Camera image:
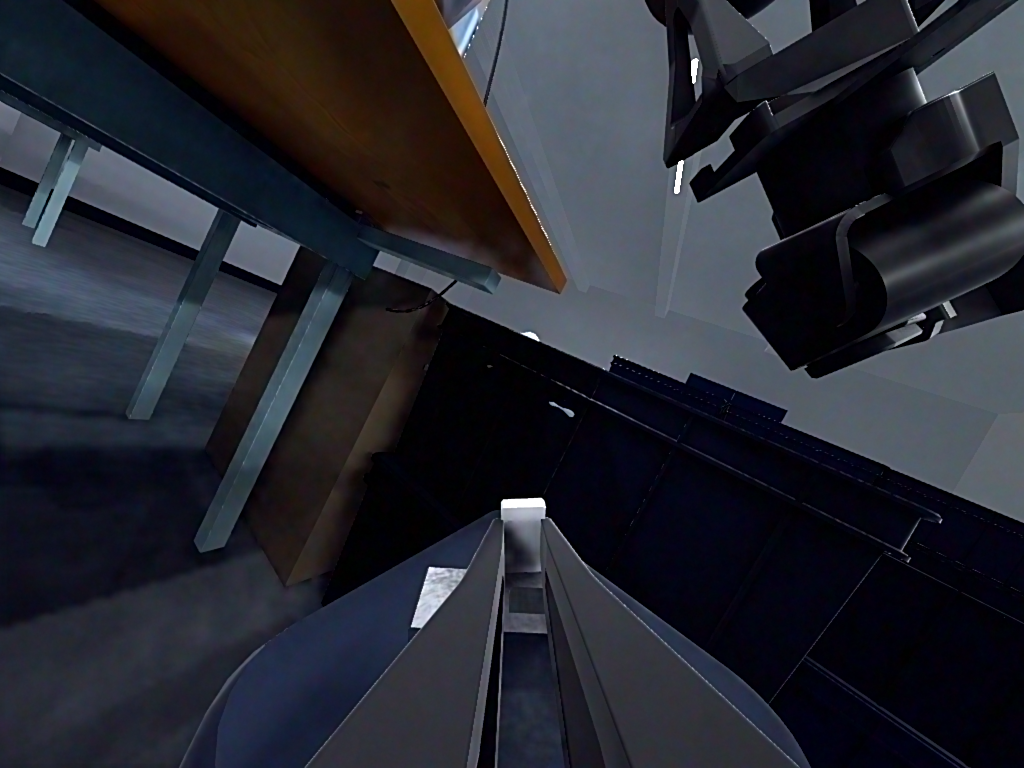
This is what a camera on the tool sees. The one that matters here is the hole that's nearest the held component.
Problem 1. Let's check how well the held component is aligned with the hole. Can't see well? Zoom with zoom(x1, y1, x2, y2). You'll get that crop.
zoom(440, 450, 650, 660)
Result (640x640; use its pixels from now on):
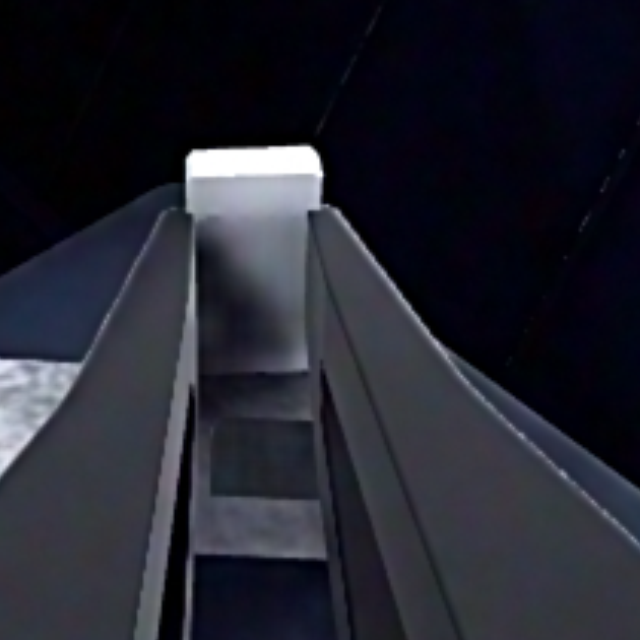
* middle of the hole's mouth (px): (299, 458)
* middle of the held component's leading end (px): (253, 356)
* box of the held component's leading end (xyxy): [192, 337, 316, 375]
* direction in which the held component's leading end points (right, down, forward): [0.02, 0.94, 0.34]
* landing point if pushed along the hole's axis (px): (251, 374)

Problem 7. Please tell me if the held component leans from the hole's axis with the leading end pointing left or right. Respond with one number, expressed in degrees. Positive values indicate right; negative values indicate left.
4

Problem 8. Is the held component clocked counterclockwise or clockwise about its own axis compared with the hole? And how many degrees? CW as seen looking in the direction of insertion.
counterclockwise, 1 deg

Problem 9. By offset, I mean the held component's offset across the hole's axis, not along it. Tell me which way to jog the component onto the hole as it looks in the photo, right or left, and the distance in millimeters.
Right, 6 millimeters

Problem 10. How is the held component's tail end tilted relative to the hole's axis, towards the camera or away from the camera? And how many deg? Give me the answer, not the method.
towards, 6 deg

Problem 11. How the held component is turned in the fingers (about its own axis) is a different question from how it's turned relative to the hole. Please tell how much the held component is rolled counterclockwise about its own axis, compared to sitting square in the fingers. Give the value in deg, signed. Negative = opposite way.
1

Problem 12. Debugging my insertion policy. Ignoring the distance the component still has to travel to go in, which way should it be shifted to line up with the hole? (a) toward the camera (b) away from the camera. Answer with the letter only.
a
